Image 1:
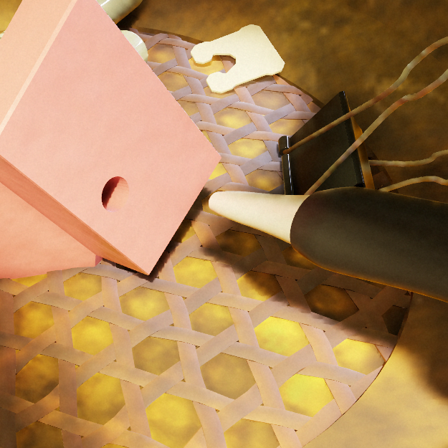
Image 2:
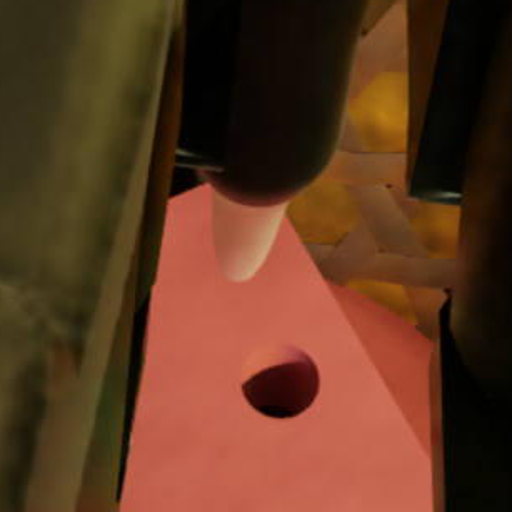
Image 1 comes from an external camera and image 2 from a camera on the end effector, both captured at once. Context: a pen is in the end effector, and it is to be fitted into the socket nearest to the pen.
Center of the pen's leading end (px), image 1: [213, 200]
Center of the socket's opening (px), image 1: [115, 194]
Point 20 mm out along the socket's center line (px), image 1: [195, 212]
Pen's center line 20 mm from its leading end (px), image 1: [329, 226]
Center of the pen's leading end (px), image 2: [237, 265]
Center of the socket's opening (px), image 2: [280, 380]
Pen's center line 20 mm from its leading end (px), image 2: [261, 134]
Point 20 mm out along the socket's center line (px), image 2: [296, 272]
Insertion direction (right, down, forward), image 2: [-0.06, 0.61, 0.79]
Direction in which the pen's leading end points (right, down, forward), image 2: [-0.09, 0.61, 0.79]
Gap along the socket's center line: 19.7 mm
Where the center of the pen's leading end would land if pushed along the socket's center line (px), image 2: [226, 372]
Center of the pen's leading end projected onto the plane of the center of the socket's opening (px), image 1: [133, 184]

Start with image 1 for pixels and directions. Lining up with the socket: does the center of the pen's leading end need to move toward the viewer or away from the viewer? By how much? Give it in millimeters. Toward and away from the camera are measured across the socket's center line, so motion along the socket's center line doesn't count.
3.9 mm toward

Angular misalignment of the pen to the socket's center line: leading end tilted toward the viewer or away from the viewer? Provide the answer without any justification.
Away

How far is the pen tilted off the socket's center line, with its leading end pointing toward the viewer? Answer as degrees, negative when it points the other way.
-2

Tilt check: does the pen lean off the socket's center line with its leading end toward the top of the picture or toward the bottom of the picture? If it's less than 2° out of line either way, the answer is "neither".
neither

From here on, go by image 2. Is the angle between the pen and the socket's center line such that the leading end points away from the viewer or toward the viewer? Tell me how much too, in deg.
0°
